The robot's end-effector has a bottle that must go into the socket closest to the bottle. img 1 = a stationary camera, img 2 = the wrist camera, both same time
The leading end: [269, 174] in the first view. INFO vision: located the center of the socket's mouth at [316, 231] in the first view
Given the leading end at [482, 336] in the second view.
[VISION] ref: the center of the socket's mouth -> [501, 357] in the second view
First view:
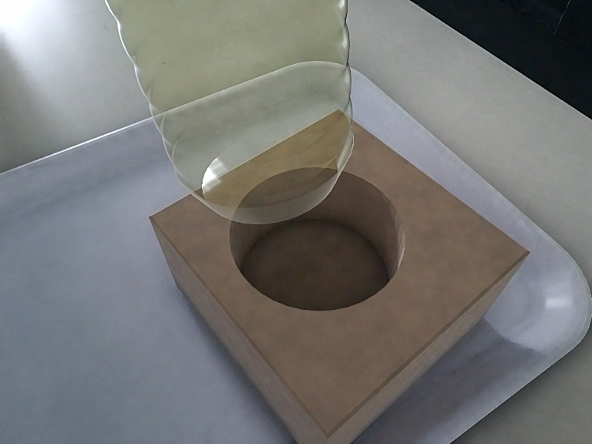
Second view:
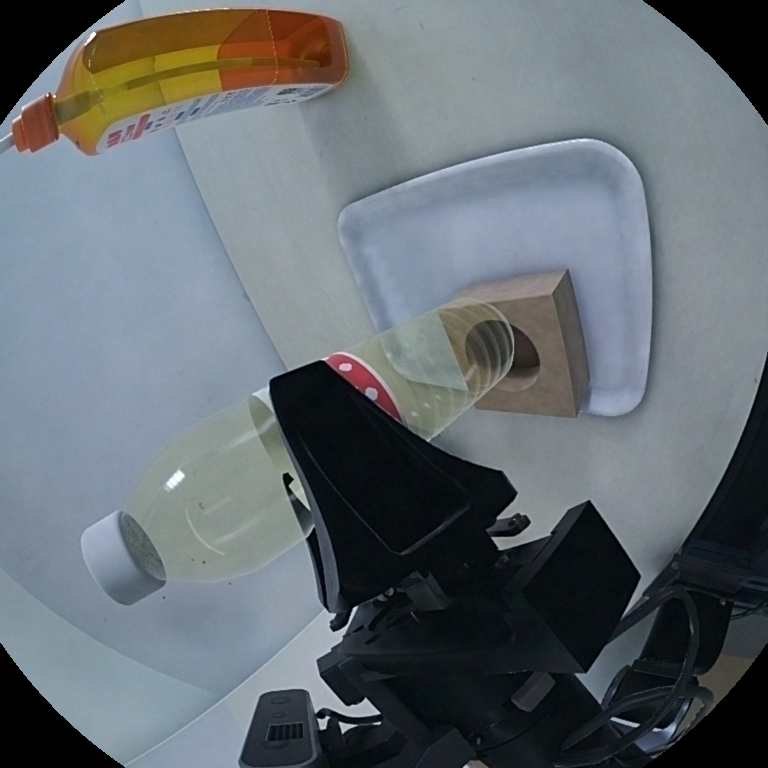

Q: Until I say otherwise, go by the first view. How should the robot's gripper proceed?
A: Swing the bottle's rear end 7° right and 7° toward the camera, pivoting on its leading end. Move the bottle 15.1 mm right and 15.5 mm toward the camera. Then slide it straight in.
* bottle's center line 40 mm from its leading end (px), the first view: [244, 58]
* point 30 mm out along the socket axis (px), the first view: [320, 165]
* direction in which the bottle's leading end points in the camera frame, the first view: [0.12, 0.68, 0.72]
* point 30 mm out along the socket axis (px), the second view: [480, 383]
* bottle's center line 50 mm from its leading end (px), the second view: [432, 368]
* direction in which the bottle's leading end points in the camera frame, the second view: [0.72, -0.43, 0.55]
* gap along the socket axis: 9.9 mm
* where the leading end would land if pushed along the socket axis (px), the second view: [489, 329]
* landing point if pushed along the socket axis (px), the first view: [270, 194]

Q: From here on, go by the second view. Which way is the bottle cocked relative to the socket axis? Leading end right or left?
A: right

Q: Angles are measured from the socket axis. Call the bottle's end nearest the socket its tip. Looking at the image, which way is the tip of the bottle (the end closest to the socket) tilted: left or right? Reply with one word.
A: right

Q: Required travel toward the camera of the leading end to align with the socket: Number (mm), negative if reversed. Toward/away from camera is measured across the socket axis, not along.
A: -12.1

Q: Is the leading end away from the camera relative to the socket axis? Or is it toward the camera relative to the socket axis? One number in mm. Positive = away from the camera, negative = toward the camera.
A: -12.1
